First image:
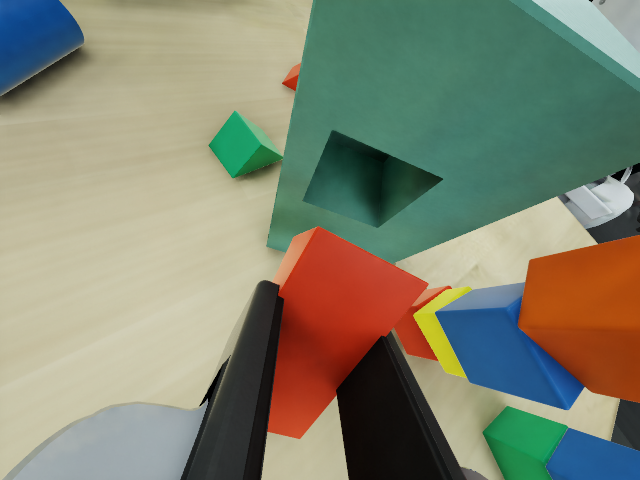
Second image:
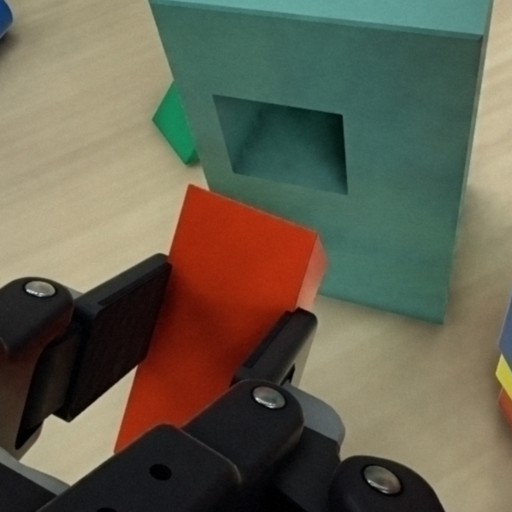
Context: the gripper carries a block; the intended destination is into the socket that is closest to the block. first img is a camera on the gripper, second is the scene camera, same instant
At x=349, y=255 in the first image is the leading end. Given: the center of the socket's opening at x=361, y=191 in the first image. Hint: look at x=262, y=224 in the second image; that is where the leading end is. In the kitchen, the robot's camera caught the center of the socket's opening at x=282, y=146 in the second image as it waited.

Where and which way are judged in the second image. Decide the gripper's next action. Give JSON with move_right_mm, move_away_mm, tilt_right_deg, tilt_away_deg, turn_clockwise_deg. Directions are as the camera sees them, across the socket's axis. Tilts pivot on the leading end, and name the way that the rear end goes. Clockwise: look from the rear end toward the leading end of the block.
{"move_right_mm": -2.0, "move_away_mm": -3.3, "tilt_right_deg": 2, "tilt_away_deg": -19, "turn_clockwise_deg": -5}

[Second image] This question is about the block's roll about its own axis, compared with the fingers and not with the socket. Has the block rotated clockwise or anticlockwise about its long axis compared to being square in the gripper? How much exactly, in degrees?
anticlockwise, 1.0°

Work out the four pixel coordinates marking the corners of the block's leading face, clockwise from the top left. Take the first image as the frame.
x=293, y=235, x=318, y=225, x=430, y=283, x=366, y=271

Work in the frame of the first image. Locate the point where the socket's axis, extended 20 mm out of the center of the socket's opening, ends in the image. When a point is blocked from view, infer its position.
x=352, y=251

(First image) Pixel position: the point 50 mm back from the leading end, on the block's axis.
x=269, y=446

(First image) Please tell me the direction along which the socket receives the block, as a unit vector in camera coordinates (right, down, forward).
[0.20, -0.88, 0.42]

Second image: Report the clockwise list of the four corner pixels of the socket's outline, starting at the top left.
x=211, y=94, x=342, y=114, x=348, y=195, x=233, y=173

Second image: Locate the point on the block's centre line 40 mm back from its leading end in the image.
x=186, y=402

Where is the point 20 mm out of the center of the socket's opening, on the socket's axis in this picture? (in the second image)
x=255, y=216

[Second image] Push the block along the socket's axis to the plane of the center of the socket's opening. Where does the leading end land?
x=287, y=157

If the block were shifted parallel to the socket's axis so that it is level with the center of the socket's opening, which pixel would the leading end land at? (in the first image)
x=357, y=199
